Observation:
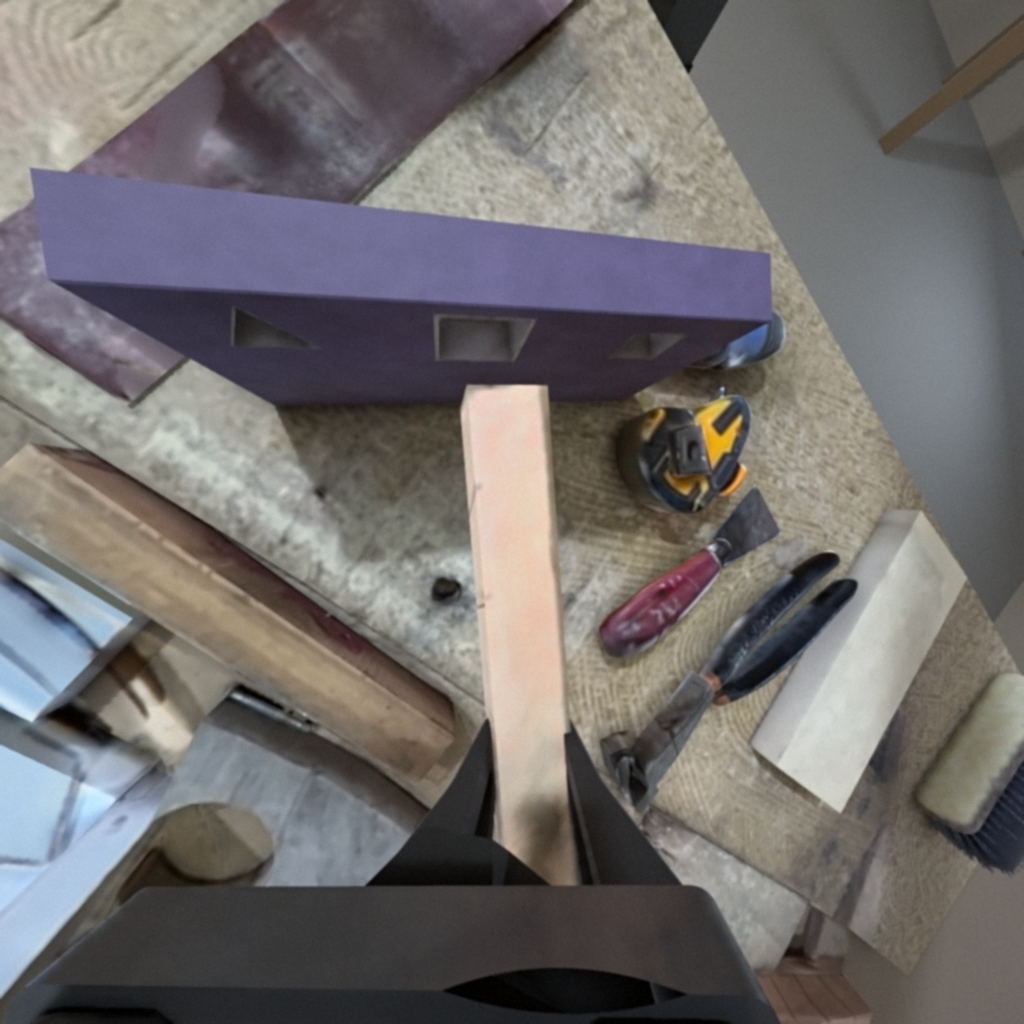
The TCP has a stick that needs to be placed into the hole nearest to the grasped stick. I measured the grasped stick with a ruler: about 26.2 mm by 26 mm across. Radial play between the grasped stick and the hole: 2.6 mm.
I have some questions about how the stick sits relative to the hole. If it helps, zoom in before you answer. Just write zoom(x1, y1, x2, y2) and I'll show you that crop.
zoom(190, 220, 730, 760)
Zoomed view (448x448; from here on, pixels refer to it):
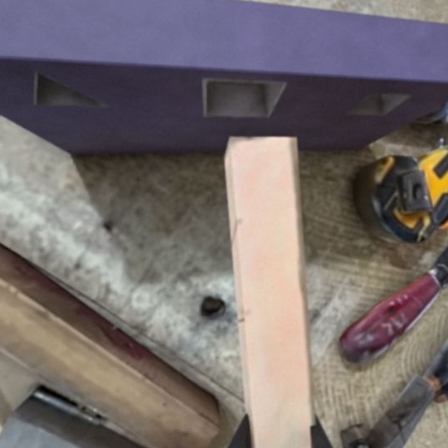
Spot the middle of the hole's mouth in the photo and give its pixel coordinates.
[241, 101]
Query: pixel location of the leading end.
[257, 148]
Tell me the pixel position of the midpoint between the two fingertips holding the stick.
[280, 421]
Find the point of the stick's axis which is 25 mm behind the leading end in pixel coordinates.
[261, 206]
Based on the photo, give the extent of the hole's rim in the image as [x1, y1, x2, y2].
[206, 80, 283, 116]
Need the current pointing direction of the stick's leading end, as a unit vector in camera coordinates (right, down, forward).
[-0.08, -1.00, -0.06]
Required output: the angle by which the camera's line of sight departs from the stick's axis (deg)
73
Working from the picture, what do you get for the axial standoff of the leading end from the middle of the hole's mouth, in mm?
25
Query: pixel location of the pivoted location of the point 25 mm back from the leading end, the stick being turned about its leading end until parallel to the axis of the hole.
[261, 206]
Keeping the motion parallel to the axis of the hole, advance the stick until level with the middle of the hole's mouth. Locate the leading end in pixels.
[252, 88]
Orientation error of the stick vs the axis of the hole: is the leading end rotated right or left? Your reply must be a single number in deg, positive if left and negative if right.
0
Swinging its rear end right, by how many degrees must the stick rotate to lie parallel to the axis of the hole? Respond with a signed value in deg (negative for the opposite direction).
0
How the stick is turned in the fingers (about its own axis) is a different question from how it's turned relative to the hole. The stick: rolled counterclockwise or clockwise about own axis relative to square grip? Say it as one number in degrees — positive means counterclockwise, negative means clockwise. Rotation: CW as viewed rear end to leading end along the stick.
-17
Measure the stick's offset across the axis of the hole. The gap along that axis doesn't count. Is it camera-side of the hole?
Yes.
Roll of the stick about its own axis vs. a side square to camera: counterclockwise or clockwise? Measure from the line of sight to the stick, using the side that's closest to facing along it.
Clockwise
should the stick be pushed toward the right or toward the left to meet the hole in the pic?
toward the left
